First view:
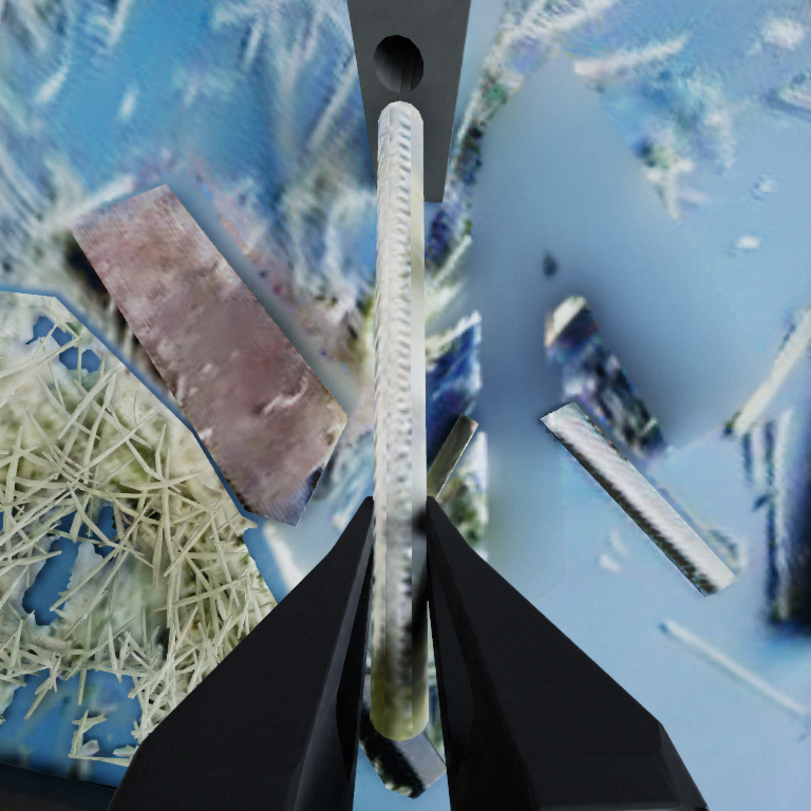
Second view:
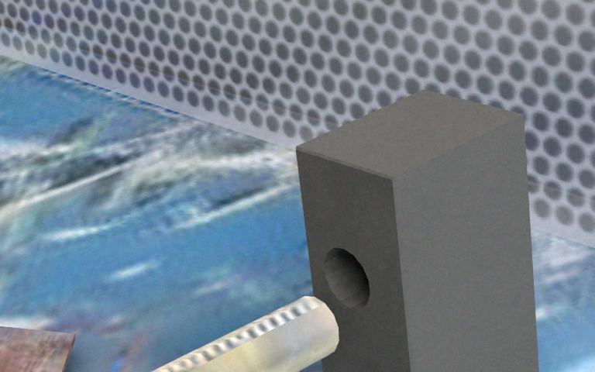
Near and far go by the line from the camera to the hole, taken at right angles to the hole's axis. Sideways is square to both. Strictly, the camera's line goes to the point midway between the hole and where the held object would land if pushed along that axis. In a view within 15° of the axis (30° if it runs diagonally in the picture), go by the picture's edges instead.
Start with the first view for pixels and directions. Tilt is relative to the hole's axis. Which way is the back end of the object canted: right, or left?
It's canted right.
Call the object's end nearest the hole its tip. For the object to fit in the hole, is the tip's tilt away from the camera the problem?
Yes
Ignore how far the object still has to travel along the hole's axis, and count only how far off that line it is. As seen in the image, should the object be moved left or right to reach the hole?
Left
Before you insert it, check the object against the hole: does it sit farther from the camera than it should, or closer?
Farther
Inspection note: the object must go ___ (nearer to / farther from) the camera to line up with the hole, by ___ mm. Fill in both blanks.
Nearer to, 7.5 mm
